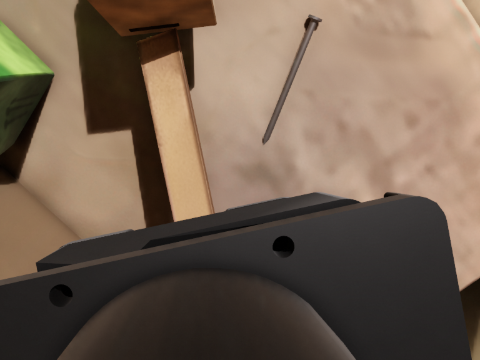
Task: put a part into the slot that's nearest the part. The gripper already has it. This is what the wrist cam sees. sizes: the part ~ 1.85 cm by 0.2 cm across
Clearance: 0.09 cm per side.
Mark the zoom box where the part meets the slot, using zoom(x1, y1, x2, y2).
zoom(70, 0, 260, 190)
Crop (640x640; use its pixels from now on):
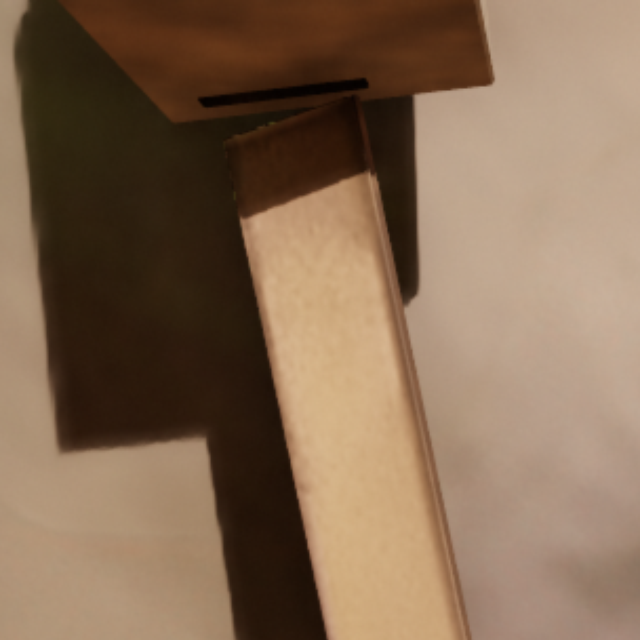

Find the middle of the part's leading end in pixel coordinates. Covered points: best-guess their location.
(290, 118)

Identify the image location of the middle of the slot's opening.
(284, 93)

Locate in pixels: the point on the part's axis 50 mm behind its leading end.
(374, 525)

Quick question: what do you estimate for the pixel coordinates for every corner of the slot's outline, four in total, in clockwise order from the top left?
(196, 98), (365, 77), (370, 88), (204, 108)

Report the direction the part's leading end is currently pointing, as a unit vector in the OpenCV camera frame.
[-0.20, -0.98, -0.02]

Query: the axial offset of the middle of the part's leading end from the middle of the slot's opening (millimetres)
3.1 mm

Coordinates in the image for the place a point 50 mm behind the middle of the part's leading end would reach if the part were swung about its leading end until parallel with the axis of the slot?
(339, 531)

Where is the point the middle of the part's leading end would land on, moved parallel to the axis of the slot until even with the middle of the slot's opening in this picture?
(287, 93)

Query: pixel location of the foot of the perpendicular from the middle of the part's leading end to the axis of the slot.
(287, 118)

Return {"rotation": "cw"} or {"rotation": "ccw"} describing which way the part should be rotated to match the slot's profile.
{"rotation": "cw"}

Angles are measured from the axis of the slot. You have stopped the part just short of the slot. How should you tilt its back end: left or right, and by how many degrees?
Left, 5°

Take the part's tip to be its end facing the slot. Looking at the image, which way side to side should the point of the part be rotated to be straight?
Right
